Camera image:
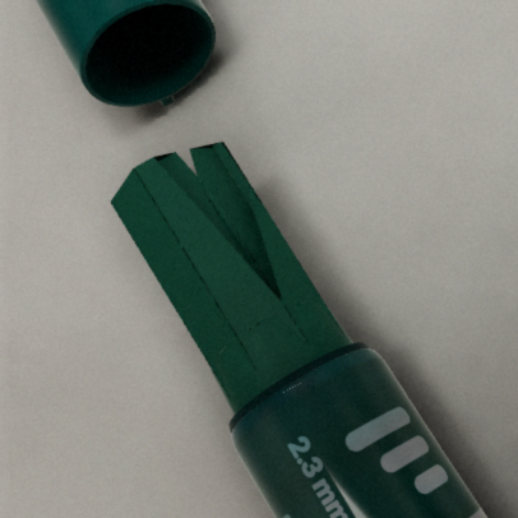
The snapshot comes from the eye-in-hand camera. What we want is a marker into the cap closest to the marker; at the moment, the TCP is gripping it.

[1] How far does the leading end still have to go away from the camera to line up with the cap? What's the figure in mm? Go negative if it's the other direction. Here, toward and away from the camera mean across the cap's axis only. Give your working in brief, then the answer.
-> Leading end at (173, 181), cap at (149, 57)
Gap along the axis ≈ 17.6 mm
Pushed straight in, it lands at (104, 63)
Its miss has a component of 15.8 px nearer to the camera
Scale that way ≈ 5.48 px/mm
Offset = 15.8 / 5.48 = 2.9 mm
Answer: 2.9

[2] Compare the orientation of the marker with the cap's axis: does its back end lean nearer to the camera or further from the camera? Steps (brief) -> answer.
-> Leading end at (173, 181)
30 mm back along its center line: (305, 396)
If it were straight, that would be at (299, 396)
The difference has a component of 3.5 px further from the camera
At about 1.94 px/mm, that's 3.5 / 1.94 = 1.8 mm
Its back end leans asin(1.8 / 30) = 3° that way, so its leading end points nearer to the camera
Answer: Further

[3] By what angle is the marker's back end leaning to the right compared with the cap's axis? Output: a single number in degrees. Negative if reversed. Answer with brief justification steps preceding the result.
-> Leading end at (173, 181)
30 mm back along its center line: (305, 396)
If it were straight, that would be at (299, 396)
The difference has a component of 5.4 px to the right
At about 8.85 px/mm, that's 5.4 / 8.85 = 0.6 mm
Its back end leans asin(0.6 / 30) = 1° that way, so its leading end points to the left
Answer: 1
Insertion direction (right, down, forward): [-0.51, -0.85, 0.14]
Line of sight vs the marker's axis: 64 degrees
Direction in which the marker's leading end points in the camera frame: [-0.53, -0.84, 0.08]
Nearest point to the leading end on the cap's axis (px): (217, 170)
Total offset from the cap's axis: 6.0 mm
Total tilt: 4 degrees
